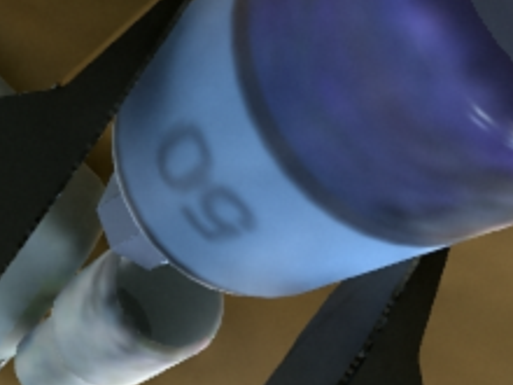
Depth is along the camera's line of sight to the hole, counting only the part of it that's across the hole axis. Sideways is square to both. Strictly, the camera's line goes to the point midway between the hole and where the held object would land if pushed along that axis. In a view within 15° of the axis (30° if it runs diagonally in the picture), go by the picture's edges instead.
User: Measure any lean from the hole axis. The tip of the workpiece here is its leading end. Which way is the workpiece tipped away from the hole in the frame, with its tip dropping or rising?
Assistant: rising

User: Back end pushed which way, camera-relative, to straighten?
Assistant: Away from the camera.

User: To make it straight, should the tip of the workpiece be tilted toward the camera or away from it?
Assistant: The tip should be tilted 10° toward the camera.

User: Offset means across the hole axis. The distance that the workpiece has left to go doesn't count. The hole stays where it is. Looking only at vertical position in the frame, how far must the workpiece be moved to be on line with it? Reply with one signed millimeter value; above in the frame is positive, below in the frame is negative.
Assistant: -11.6 mm
